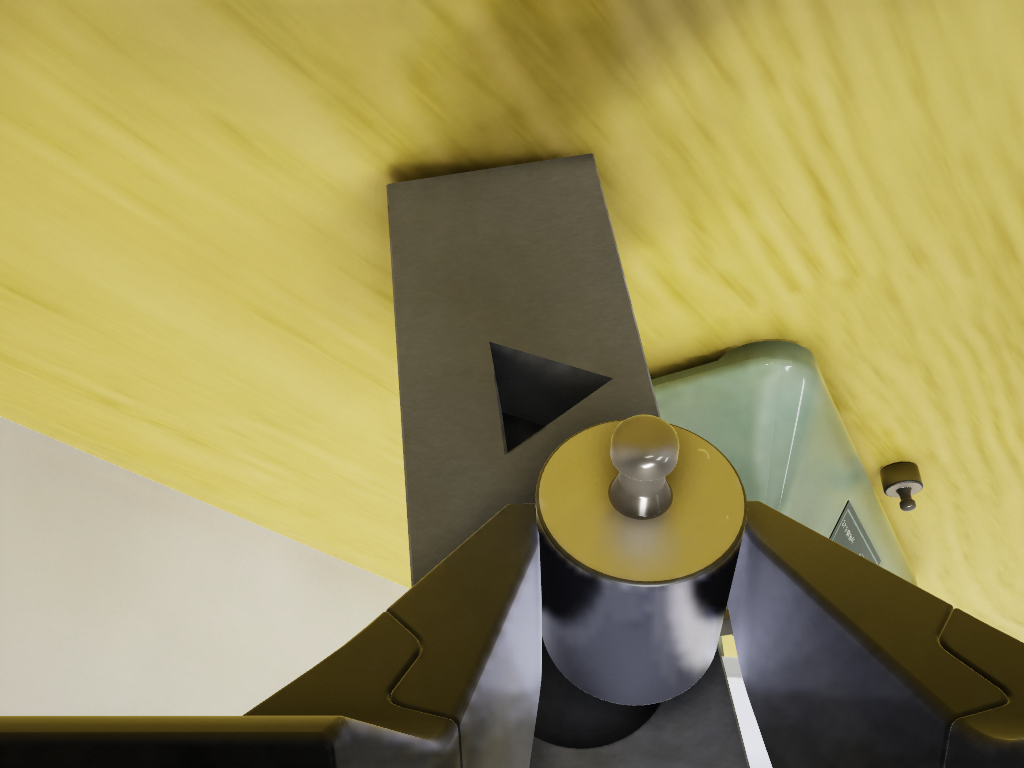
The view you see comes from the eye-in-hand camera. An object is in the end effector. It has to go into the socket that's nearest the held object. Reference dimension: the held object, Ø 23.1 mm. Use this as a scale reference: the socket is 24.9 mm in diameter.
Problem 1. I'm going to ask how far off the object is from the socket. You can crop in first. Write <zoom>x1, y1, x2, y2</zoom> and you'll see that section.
<zoom>350, 248, 870, 768</zoom>
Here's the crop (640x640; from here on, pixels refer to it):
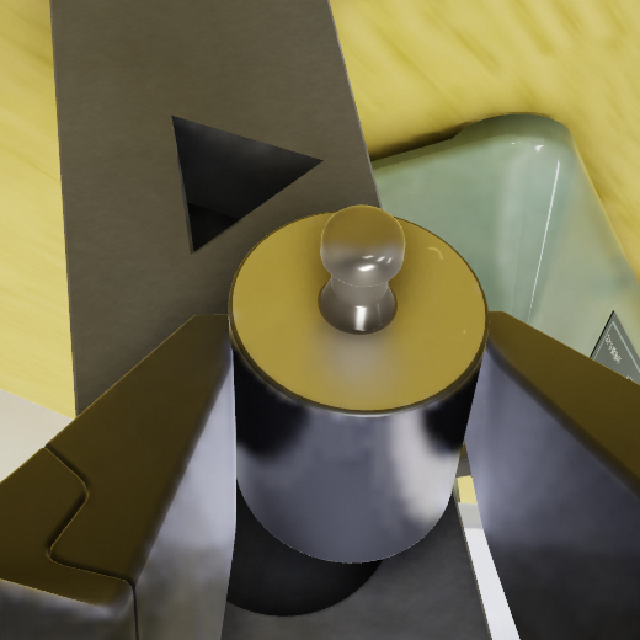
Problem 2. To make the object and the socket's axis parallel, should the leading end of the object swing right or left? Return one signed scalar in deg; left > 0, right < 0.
-1
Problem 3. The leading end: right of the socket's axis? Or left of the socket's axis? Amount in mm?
Right, 7 mm
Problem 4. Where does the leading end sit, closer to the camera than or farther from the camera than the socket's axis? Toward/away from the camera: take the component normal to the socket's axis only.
Farther
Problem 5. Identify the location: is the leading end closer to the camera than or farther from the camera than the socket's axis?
Farther
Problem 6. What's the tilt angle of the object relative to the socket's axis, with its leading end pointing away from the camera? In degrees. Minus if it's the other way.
-12
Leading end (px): [342, 460]
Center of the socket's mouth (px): [281, 493]
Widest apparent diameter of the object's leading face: 220 px
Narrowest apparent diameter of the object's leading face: 191 px
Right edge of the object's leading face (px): [453, 465]
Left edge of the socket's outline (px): [166, 488]
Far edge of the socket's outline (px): [283, 383]
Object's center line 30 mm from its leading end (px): [359, 280]
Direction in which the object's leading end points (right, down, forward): [0.04, 0.71, 0.70]
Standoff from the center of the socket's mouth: 3 mm
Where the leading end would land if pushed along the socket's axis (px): [342, 467]
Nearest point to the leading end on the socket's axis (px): [280, 486]
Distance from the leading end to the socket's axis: 7 mm
